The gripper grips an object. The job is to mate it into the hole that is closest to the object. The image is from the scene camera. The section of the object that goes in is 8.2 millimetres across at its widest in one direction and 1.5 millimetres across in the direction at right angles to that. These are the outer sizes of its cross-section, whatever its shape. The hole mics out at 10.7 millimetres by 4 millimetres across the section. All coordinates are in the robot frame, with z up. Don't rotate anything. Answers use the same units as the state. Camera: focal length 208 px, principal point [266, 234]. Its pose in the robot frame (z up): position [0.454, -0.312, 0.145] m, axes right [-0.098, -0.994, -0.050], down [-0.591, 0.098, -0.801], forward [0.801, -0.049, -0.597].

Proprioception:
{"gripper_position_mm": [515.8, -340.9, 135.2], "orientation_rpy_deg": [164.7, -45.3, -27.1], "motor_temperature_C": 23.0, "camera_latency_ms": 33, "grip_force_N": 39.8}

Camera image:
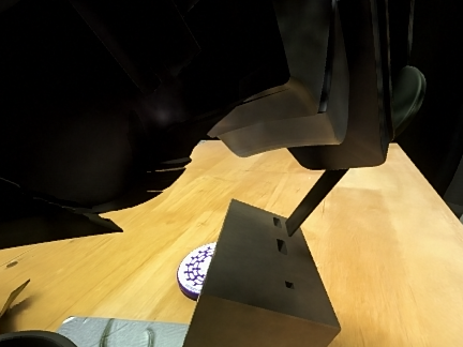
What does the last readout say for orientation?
[164.7, -45.3, -27.1]

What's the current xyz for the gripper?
[515.8, -340.9, 135.2]

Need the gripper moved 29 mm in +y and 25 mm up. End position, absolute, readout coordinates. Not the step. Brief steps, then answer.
Now at [515.8, -340.9, 135.2]
Move by [0.0, 29.0, 25.0]
x: 515.8 + 0.0 = 515.8
y: -340.9 + 29.0 = -311.9
z: 135.2 + 25.0 = 160.2
Answer: [515.8, -311.9, 160.2]
